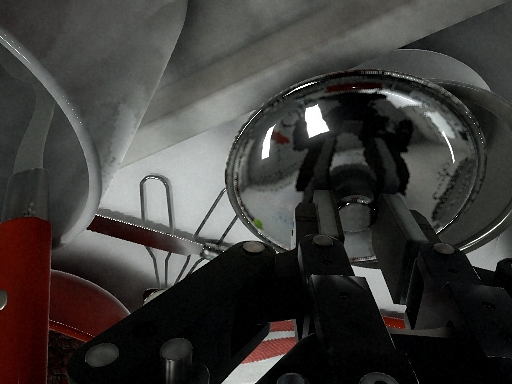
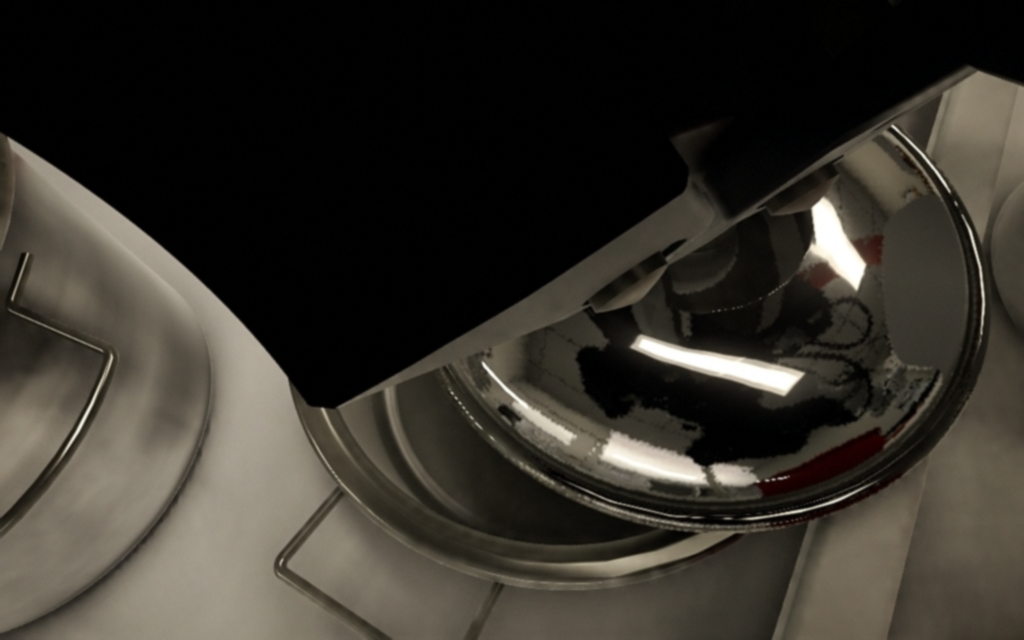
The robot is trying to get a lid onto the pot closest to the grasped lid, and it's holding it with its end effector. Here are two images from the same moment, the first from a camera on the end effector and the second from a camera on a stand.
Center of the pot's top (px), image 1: (401, 193)
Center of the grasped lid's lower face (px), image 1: (350, 181)
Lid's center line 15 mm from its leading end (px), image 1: (354, 209)
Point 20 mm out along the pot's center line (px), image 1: (409, 232)
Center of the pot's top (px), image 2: (557, 283)
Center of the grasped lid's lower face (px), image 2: (679, 247)
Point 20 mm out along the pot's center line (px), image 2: (556, 214)
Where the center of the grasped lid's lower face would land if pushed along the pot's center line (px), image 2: (677, 255)
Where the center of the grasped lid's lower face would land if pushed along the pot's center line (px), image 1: (350, 176)
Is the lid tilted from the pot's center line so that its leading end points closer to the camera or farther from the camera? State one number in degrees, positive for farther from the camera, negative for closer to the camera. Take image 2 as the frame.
1
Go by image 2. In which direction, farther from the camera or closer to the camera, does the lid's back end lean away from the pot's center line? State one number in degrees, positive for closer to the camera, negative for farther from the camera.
1
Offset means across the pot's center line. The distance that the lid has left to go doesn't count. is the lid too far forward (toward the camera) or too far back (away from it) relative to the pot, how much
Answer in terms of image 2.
too far back, 9.3 mm
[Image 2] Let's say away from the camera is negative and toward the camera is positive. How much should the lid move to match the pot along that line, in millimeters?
+9.3 mm
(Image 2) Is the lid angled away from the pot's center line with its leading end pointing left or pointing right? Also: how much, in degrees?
Right, 1 deg
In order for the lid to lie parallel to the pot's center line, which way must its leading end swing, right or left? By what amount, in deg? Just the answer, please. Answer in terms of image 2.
Left, 1 deg
